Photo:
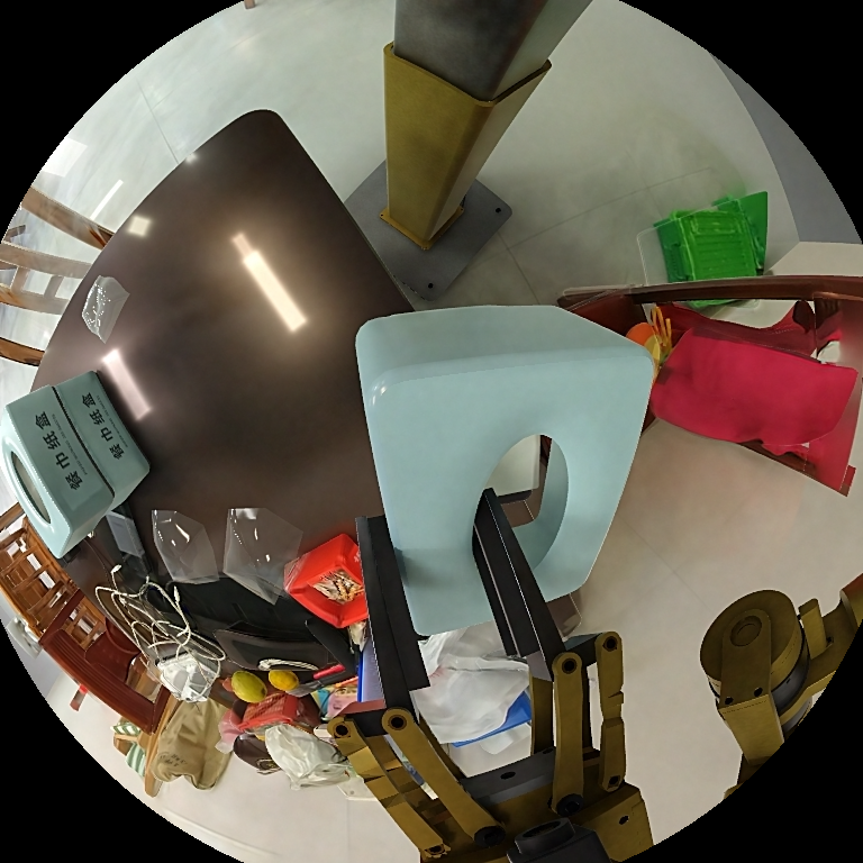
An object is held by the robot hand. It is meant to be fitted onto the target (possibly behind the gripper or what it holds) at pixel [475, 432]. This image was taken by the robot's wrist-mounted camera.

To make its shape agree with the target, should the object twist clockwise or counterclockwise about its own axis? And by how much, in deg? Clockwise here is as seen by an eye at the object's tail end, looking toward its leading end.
Counterclockwise, 1 degree
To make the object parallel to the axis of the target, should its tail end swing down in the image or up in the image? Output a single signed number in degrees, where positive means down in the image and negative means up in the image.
-10
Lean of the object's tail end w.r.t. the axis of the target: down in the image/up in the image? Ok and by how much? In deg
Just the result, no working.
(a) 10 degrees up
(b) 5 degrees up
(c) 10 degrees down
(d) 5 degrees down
c
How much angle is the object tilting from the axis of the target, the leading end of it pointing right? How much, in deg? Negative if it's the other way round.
-6
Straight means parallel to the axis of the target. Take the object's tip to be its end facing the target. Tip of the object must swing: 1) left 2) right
2
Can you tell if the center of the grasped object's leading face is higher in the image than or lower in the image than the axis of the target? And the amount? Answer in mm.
Lower, 3 mm
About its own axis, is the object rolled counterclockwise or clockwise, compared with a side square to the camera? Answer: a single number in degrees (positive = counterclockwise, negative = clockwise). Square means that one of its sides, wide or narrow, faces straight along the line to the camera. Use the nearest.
-26
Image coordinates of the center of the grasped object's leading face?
(472, 448)
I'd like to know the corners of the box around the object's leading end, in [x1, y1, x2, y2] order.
[352, 304, 567, 556]
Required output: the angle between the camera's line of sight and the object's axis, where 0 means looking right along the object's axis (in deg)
38 degrees
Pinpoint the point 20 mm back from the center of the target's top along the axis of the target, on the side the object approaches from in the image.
(483, 444)
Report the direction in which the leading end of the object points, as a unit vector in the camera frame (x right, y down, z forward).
[-0.22, -0.47, 0.85]
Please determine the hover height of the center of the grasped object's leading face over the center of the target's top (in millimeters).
19 mm
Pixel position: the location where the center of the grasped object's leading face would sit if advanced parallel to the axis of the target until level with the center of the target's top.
(465, 437)
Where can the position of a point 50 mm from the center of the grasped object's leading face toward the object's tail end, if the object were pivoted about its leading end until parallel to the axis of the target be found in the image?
(498, 491)
